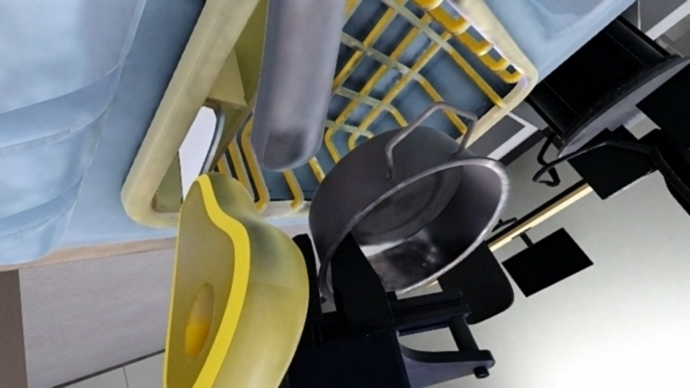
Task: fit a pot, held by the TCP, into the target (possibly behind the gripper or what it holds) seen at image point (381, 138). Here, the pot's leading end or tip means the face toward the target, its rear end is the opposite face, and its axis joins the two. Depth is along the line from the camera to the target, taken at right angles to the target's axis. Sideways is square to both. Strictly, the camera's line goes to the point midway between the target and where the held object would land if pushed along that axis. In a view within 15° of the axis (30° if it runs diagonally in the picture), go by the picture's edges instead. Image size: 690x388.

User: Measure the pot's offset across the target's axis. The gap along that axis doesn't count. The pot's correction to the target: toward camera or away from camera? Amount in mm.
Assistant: Toward camera, 21.2 mm.
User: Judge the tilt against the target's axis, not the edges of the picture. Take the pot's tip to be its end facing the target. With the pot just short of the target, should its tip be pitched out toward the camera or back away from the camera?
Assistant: Out toward the camera
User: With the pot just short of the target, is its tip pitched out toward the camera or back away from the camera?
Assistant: Back away from the camera
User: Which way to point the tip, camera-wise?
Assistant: Toward the camera.
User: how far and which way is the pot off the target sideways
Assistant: 13.5 mm left
